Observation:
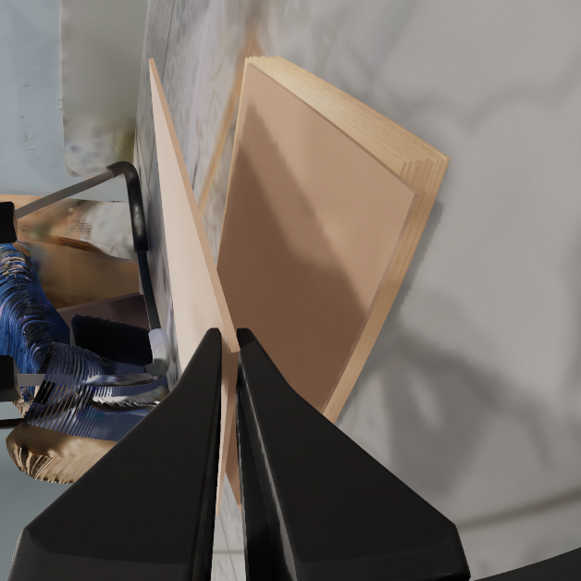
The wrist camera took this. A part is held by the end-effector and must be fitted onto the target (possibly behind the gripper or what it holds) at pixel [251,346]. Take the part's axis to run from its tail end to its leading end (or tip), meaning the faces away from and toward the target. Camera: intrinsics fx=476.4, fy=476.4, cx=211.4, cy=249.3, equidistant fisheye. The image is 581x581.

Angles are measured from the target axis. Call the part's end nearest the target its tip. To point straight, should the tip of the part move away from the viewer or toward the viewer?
away
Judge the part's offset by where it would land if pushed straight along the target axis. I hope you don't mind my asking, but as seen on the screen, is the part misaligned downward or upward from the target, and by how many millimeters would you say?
Downward, 1 mm
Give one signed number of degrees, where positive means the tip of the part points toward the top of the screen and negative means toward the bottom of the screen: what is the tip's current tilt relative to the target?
3
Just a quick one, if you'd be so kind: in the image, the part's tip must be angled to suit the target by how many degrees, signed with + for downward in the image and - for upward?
+3°
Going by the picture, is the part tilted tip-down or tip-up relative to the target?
tip-up
